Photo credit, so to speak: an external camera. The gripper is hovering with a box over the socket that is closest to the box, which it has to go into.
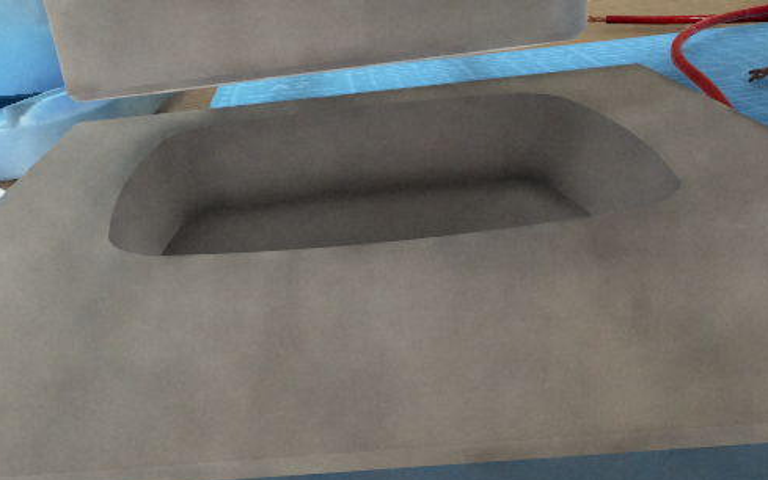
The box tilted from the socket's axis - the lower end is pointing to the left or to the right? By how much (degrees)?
1 degree right

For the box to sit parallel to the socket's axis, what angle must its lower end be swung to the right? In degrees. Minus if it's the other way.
-1

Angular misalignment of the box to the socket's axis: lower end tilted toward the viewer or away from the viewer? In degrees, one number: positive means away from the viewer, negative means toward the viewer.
-12

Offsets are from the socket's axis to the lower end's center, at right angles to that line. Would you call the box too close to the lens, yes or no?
No

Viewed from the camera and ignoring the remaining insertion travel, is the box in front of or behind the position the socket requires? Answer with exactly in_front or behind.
behind
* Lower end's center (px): (319, 72)
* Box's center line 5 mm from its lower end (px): (316, 41)
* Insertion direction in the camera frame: [0.11, 0.84, 0.53]
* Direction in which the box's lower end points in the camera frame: [0.12, 0.94, 0.33]
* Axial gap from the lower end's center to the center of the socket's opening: 11.0 mm
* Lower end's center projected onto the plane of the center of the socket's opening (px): (325, 135)
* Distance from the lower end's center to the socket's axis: 16.0 mm
